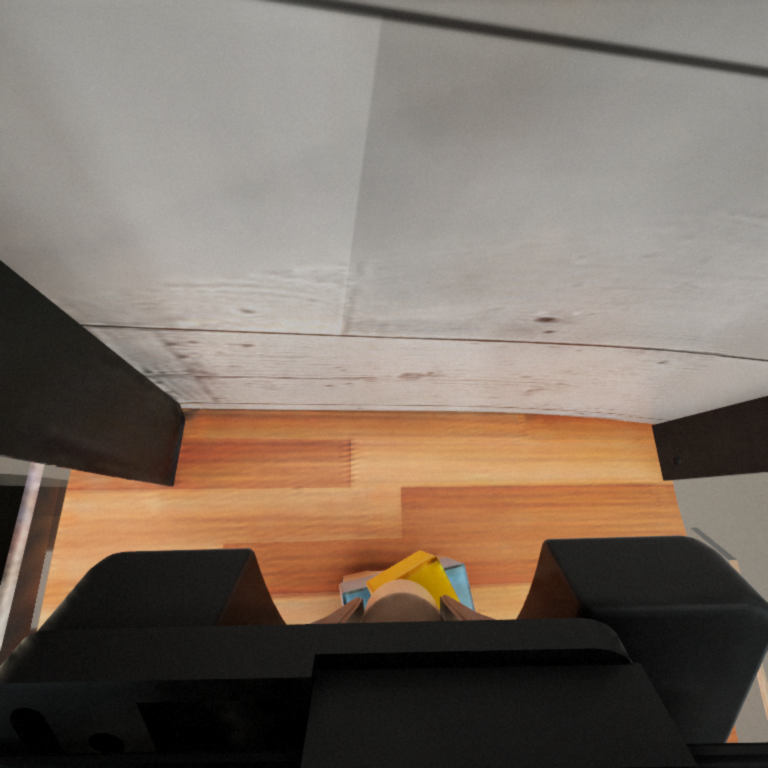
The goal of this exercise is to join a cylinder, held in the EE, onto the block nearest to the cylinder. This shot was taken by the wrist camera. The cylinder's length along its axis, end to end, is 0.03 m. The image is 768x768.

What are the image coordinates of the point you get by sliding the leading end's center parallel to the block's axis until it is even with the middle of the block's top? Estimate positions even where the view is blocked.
(399, 617)
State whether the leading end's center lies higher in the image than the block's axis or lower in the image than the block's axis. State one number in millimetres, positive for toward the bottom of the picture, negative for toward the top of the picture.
2.6
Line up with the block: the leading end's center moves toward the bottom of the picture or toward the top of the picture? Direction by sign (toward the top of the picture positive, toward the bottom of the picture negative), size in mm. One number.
2.6
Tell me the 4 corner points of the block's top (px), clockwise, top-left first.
(372, 594), (437, 555), (472, 625), (407, 669)
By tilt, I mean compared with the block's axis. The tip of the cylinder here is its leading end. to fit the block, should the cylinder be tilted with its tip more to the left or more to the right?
left
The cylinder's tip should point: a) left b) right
a
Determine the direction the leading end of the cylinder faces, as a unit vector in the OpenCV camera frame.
[0.04, 0.31, 0.95]
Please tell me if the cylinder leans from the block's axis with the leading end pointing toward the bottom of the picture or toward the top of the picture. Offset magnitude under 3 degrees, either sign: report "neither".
neither
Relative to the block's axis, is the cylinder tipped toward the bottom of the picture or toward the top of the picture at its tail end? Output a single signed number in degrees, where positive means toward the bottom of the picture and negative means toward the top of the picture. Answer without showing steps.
-0.9
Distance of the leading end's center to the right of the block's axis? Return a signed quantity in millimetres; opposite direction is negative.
-9.6
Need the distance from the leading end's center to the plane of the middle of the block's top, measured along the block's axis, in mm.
5.2
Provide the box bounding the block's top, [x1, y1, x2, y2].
[372, 555, 472, 669]
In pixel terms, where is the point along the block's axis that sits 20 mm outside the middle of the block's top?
(437, 622)
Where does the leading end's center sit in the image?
(401, 621)
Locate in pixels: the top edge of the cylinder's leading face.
(401, 579)
